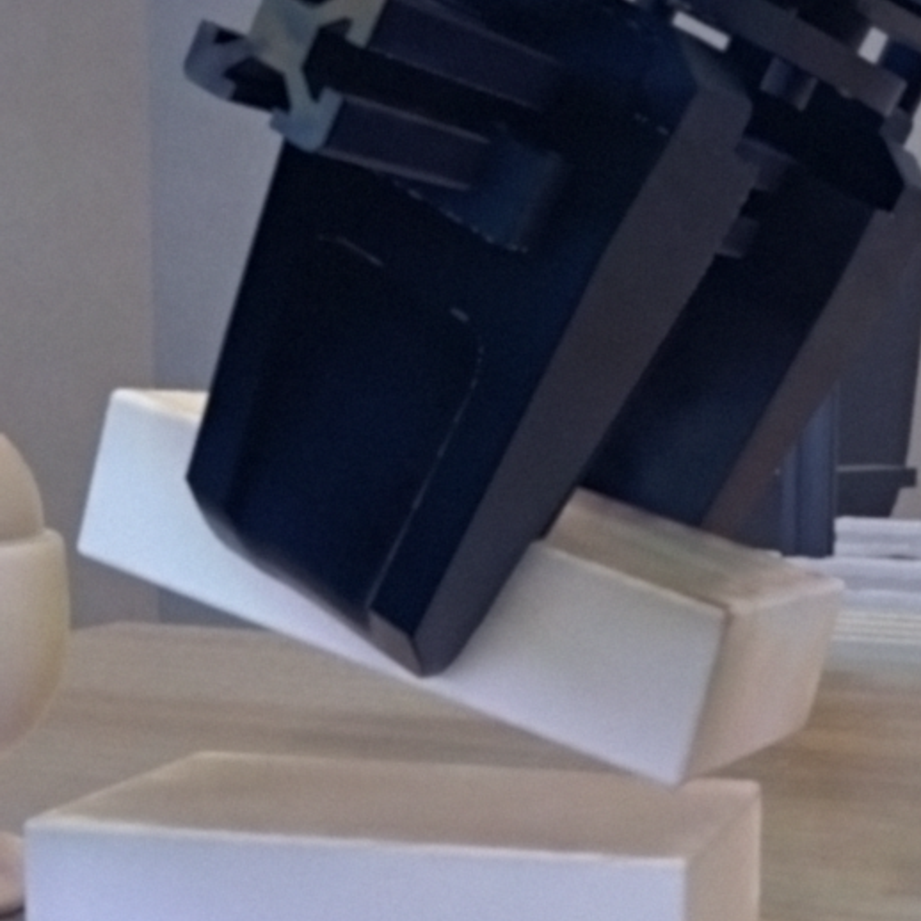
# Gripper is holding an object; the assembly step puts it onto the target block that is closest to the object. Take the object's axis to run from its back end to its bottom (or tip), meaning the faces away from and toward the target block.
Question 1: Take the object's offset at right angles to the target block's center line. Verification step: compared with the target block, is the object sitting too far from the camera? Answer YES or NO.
NO
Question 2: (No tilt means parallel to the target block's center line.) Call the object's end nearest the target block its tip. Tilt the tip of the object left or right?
Right
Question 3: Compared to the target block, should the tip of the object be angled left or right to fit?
Right.
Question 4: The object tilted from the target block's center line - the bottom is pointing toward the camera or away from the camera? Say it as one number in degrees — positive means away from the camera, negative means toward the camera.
7
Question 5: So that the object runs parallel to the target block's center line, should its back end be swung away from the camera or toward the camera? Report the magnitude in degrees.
away, 7 degrees
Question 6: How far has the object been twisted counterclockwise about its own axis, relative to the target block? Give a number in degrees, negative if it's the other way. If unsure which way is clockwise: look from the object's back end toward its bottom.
-10
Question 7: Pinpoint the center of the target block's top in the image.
(415, 798)
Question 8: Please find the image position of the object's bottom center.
(453, 646)
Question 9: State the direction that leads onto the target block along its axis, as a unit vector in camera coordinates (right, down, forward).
[-0.02, 0.99, 0.10]
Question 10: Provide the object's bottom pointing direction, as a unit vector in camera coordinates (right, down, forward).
[-0.28, 0.95, 0.15]
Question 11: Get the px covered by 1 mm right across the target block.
11.3
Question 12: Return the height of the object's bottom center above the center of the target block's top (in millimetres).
14.5 mm
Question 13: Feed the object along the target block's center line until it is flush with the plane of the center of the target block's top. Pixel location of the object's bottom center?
(453, 804)
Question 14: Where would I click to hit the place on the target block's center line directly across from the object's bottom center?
(414, 642)
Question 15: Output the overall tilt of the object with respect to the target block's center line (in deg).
15 degrees
